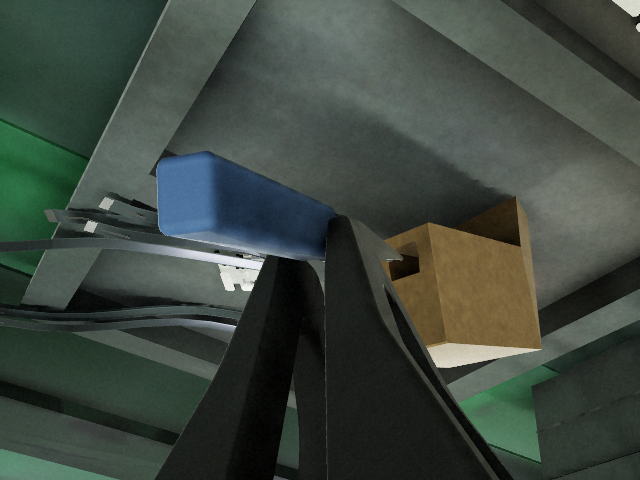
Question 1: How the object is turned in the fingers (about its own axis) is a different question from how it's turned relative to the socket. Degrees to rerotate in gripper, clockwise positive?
-16°

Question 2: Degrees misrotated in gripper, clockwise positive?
+16°

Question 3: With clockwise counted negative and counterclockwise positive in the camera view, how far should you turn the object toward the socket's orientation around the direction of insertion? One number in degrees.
+8°

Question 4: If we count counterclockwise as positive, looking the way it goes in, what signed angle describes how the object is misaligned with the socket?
-8°

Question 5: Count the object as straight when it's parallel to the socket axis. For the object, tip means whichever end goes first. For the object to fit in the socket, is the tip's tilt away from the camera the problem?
Yes

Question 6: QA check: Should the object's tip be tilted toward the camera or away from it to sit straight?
The tip should be tilted 28° toward the camera.

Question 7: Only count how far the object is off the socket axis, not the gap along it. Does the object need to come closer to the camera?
No.

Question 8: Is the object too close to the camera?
Yes.

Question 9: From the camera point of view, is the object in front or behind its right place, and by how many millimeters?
In front, 3.8 mm
